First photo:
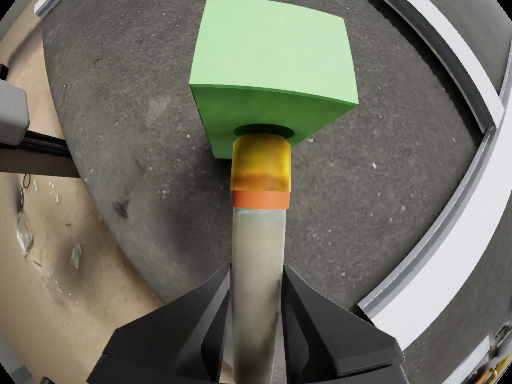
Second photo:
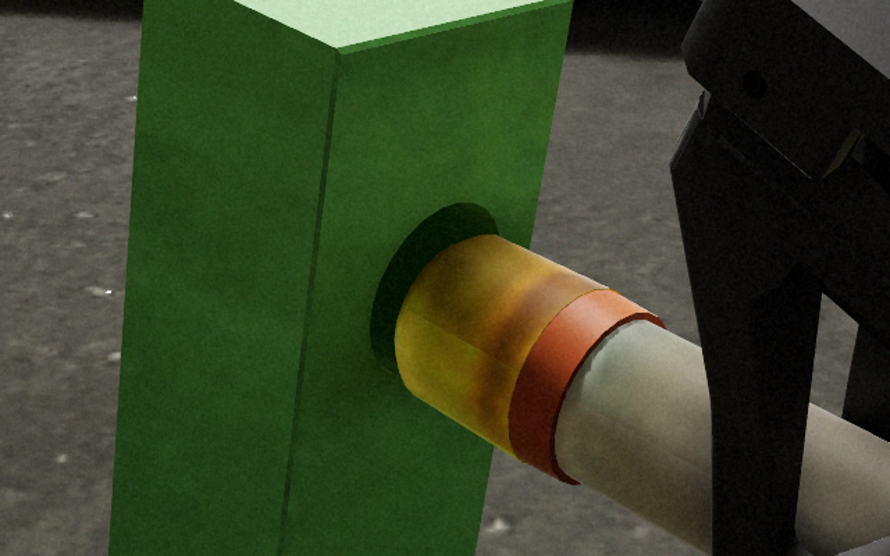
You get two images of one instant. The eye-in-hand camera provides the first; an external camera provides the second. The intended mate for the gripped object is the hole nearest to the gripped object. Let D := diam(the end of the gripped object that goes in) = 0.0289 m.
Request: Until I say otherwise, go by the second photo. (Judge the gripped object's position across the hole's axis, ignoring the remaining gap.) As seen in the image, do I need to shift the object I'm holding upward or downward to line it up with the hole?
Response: upward
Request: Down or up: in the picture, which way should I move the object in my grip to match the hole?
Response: up
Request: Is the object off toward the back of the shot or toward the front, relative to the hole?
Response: Toward the back
